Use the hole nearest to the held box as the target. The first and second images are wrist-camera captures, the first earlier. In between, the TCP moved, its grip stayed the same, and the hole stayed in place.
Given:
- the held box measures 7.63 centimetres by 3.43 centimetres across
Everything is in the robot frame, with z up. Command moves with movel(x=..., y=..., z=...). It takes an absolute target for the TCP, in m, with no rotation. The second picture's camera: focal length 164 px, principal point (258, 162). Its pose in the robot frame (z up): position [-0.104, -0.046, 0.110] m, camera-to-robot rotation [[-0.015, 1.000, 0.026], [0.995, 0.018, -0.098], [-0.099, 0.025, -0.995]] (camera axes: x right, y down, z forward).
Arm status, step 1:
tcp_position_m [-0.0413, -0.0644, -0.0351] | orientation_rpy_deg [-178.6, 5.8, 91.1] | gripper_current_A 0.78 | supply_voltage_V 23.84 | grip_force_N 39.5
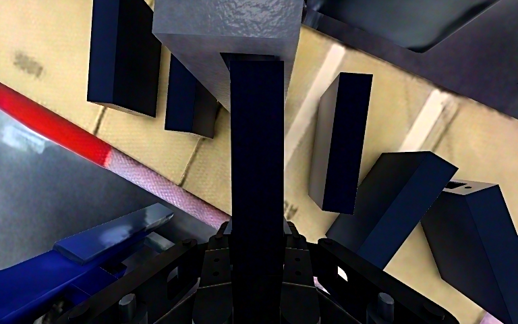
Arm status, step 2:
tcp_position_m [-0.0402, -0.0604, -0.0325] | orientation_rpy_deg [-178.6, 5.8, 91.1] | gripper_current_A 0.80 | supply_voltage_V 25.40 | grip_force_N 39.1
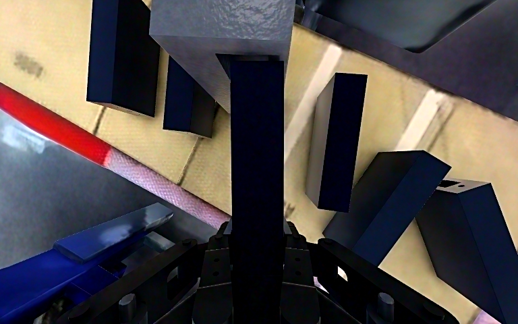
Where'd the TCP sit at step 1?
[-0.0413, -0.0644, -0.0351]
